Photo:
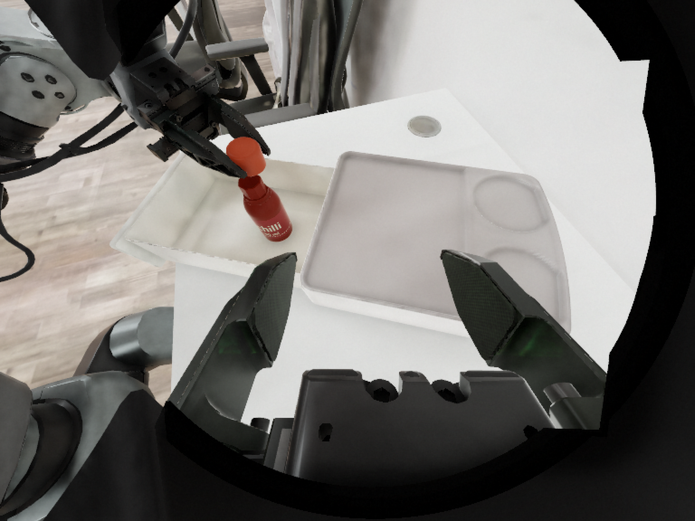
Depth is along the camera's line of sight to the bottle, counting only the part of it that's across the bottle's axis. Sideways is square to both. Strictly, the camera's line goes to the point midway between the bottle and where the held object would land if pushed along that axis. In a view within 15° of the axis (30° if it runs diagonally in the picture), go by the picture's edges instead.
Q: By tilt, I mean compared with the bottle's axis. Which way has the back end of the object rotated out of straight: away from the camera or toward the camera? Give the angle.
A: Toward the camera, 4°

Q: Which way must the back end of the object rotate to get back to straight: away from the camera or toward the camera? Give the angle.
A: Away from the camera, 4°

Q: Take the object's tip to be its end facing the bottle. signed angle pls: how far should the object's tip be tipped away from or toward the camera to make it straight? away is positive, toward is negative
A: -4°

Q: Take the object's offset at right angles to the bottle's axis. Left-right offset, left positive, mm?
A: -9.2 mm

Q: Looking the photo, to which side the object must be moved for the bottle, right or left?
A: Left

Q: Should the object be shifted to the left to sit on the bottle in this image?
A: Yes
